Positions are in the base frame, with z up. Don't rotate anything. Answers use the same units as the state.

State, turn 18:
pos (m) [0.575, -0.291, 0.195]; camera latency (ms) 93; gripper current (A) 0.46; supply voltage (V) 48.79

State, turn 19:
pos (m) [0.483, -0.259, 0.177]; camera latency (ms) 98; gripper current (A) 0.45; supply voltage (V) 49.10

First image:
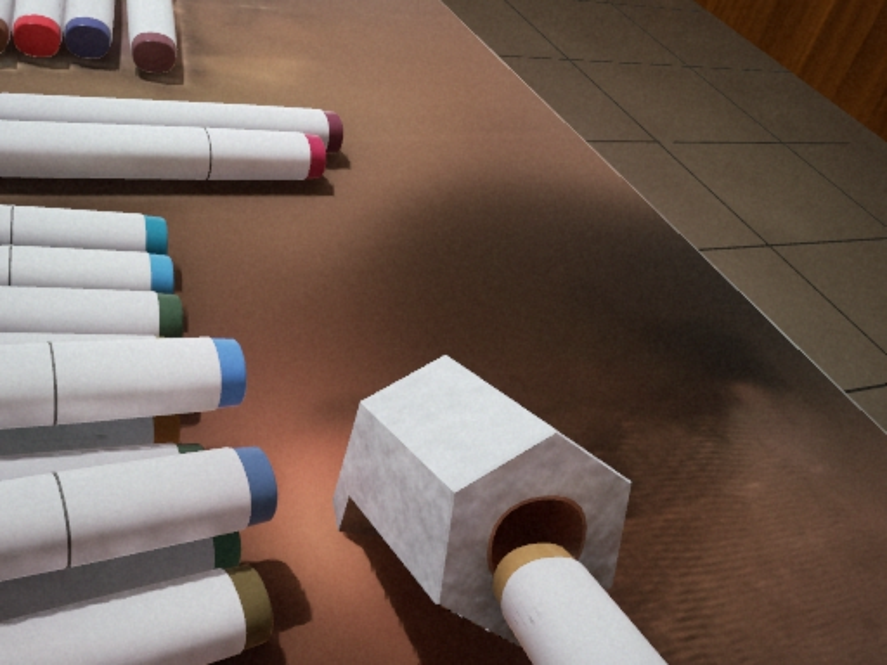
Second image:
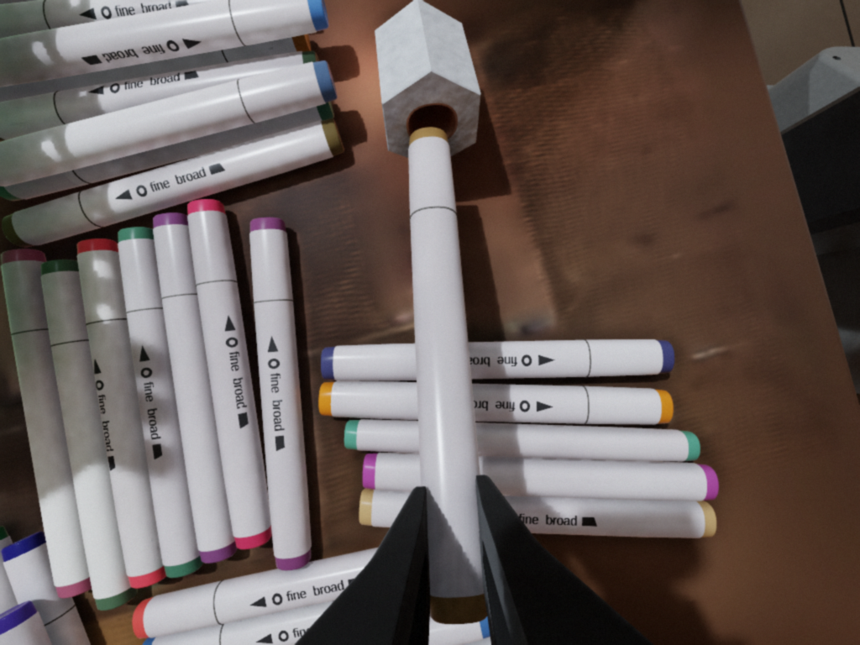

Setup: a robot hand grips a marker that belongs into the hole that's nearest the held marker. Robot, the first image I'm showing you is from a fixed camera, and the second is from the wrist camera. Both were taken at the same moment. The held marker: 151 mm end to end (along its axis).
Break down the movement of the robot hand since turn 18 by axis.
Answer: [-0.092, 0.032, -0.018]
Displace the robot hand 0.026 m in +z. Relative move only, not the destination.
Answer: [0.000, 0.000, 0.026]
